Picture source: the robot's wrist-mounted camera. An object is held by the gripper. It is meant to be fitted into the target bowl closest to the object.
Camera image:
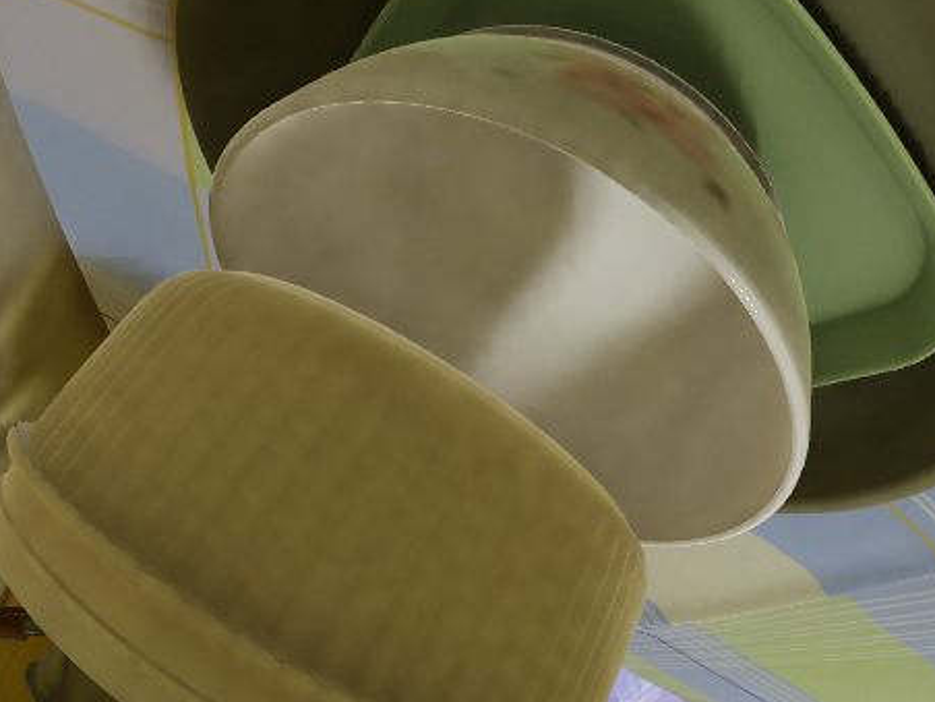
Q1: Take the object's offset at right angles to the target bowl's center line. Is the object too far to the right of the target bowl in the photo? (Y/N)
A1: N

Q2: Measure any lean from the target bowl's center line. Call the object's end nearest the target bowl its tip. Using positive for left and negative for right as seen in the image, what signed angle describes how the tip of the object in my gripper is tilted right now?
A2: -2°

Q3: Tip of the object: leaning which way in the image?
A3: Right

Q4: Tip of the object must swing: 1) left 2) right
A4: 1

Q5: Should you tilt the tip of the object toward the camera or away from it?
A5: away

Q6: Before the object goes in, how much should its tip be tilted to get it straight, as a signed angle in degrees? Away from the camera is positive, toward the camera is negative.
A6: +11°

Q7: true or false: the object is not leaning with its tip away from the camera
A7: true

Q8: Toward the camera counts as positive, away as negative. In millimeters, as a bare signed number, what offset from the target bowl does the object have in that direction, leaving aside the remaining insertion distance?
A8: -6
